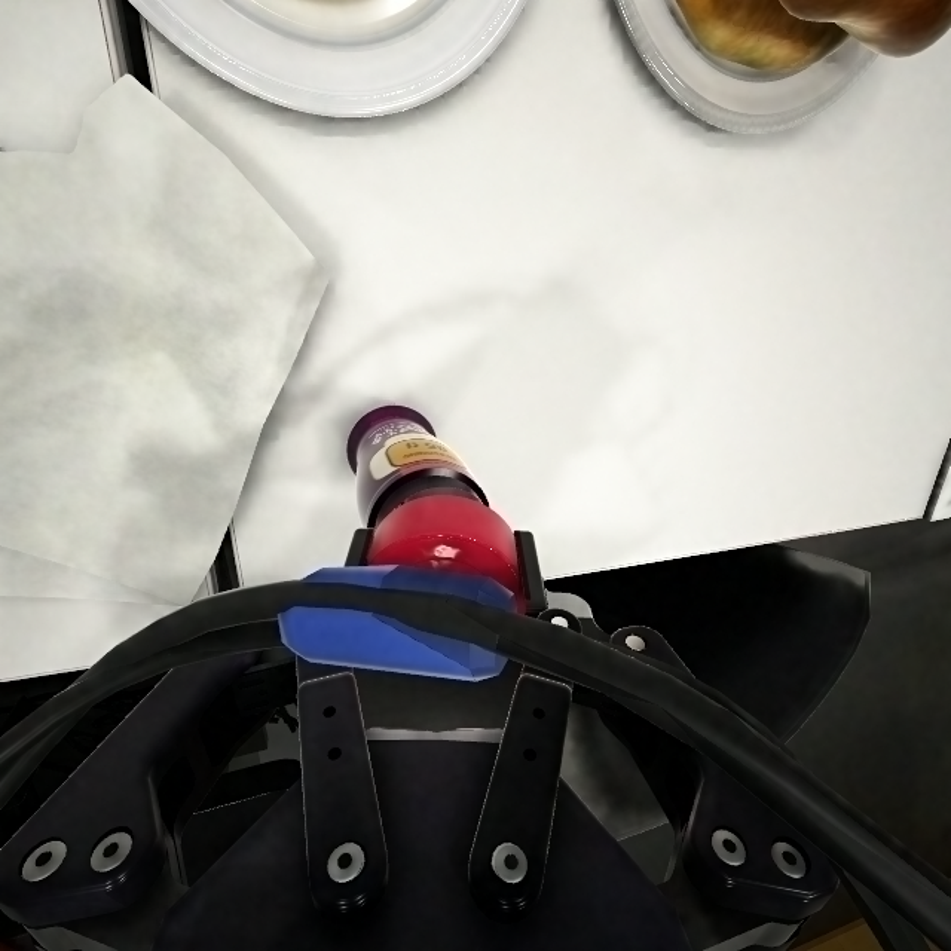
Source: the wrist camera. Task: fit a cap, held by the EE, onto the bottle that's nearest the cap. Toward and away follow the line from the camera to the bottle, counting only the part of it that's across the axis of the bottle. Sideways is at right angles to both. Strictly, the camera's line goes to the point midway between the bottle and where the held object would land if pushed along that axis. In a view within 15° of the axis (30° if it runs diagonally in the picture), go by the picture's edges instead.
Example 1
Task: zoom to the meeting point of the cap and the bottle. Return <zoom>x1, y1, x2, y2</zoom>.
<zoom>340, 450, 570, 680</zoom>
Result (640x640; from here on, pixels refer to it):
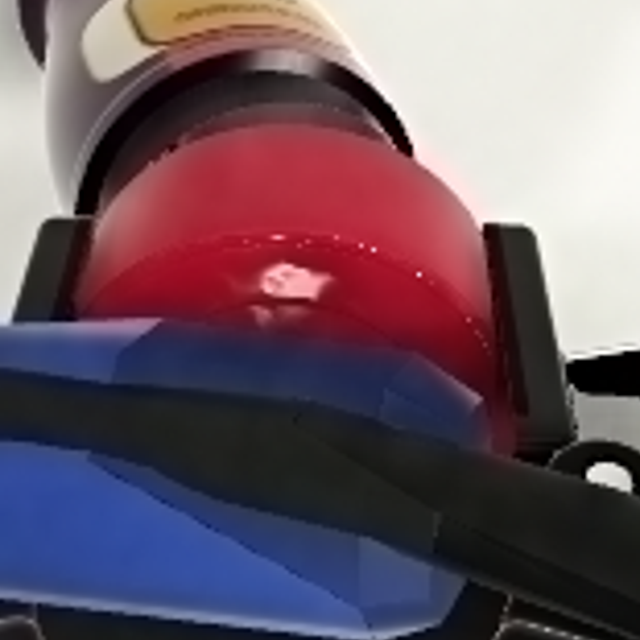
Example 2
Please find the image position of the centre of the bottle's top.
(272, 253)
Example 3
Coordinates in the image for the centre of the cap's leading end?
(291, 293)
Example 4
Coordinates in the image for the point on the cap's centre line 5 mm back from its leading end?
(289, 320)
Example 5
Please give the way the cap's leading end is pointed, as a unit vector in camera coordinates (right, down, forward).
[-0.01, -0.51, 0.86]
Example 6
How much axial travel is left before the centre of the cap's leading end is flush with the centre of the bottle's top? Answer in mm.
10 mm
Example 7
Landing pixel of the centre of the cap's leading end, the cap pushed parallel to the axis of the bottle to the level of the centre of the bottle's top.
(272, 254)
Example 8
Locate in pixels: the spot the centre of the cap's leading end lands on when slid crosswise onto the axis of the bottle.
(291, 292)
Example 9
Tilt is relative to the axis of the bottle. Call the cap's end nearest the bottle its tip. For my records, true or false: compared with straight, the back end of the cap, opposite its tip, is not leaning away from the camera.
False
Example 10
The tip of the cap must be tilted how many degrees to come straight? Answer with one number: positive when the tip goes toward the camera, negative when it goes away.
-2°
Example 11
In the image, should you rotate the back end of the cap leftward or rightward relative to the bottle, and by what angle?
Rightward, 19°
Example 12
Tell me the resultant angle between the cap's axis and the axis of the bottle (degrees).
19 degrees
